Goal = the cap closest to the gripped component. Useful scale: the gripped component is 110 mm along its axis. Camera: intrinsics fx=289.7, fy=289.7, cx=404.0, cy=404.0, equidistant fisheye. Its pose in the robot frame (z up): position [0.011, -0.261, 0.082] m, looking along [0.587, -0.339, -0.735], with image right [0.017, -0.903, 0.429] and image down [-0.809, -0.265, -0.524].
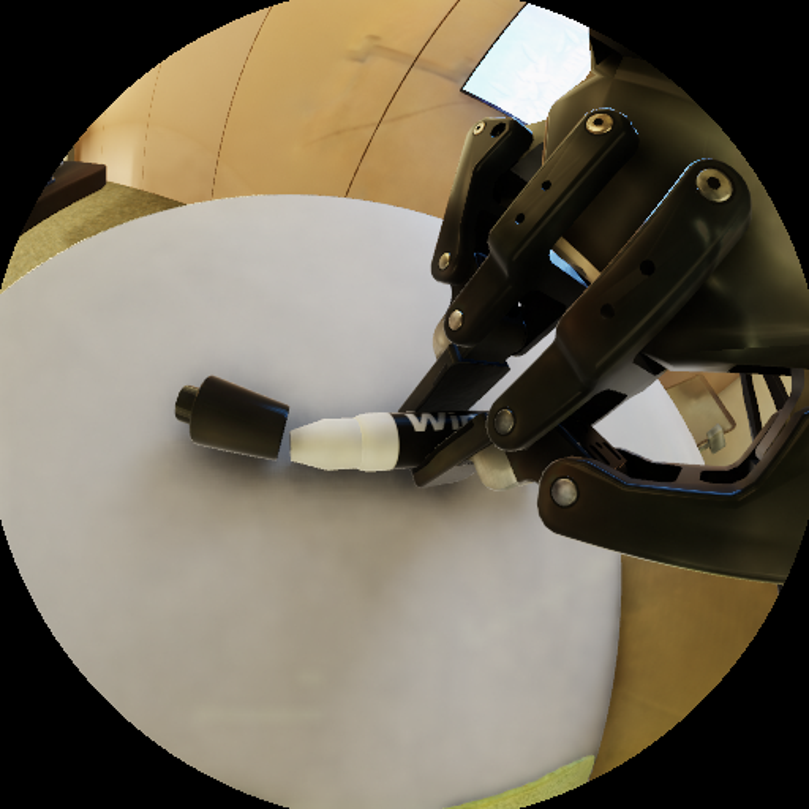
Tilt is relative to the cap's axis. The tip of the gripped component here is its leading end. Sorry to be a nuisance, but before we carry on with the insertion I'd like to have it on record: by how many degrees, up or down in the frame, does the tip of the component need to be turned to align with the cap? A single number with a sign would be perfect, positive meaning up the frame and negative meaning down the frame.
+16.4°
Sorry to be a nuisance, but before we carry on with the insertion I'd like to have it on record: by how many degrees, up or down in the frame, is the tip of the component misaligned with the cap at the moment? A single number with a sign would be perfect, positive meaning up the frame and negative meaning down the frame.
-16.4°
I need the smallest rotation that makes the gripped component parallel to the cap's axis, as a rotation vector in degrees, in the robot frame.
[5, 0, -16]
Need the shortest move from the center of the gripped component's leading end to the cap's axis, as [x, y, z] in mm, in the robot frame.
[2.1, 0.0, 2.2]
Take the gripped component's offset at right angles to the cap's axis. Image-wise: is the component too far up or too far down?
Too far down
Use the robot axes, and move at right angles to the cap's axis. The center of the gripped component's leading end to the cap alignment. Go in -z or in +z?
+z
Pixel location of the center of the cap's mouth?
(281, 432)
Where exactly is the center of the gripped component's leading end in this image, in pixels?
(290, 445)
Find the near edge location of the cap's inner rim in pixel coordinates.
(281, 432)
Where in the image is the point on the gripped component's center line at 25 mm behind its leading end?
(375, 442)
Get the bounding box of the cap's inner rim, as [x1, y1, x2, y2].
[275, 406, 288, 459]
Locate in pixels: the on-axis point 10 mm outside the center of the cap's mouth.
(317, 442)
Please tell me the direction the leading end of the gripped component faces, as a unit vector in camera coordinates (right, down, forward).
[-0.90, 0.00, -0.43]
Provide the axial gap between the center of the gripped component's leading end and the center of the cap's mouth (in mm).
3.1
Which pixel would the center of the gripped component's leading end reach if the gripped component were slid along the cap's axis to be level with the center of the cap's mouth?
(279, 442)
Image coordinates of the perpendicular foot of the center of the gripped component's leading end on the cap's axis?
(292, 435)
